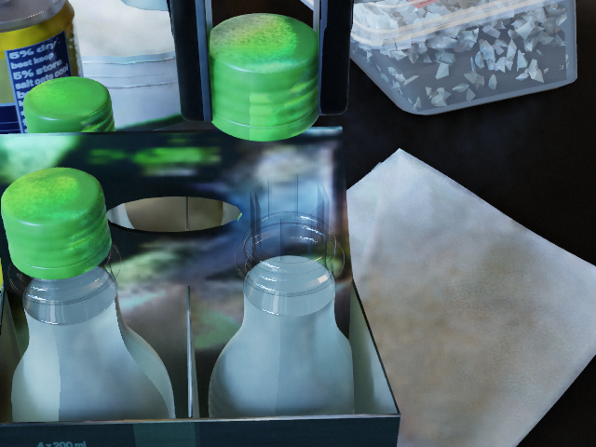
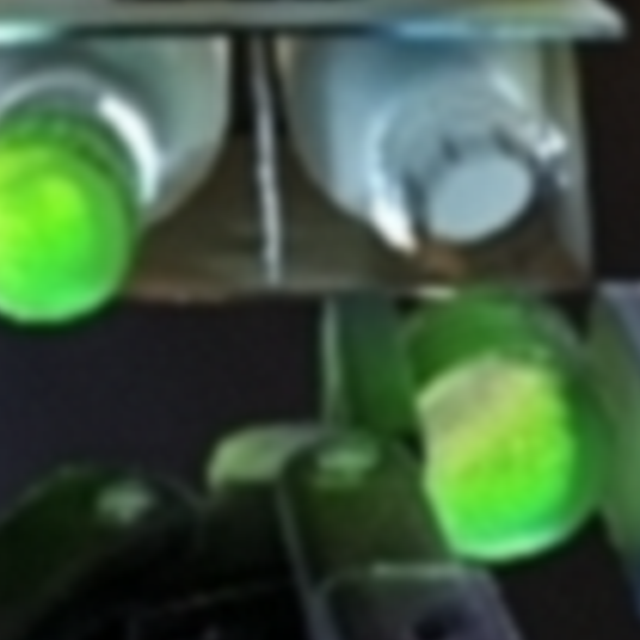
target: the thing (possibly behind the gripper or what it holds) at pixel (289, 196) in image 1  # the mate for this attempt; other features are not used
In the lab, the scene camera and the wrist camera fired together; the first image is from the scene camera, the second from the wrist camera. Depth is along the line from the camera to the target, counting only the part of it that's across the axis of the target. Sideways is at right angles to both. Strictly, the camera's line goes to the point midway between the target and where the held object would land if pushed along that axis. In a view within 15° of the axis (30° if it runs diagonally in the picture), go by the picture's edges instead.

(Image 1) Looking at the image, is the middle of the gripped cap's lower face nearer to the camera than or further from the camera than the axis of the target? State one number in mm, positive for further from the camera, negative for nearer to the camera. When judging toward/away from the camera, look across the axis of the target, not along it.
-10

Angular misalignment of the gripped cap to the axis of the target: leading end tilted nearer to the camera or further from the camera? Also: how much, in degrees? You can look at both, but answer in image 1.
Further, 3 degrees

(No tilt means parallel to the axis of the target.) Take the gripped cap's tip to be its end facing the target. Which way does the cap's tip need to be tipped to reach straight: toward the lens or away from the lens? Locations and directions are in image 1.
Toward the lens, by 3°.

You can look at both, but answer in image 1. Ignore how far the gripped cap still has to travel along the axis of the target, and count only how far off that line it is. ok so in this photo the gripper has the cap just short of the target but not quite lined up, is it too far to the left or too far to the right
too far to the left

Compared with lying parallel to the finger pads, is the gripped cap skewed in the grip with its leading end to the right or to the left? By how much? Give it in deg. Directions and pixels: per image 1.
Left, 2 degrees
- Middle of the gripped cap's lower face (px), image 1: (262, 108)
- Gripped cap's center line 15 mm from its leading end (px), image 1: (263, 50)
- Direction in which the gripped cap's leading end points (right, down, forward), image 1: [-0.03, 0.76, 0.65]
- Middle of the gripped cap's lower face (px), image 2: (477, 387)
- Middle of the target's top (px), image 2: (492, 222)
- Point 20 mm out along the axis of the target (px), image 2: (519, 271)
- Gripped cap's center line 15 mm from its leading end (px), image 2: (502, 450)
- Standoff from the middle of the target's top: 32 mm
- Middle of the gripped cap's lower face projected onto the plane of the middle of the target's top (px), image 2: (441, 293)
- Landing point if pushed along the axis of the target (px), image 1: (264, 220)
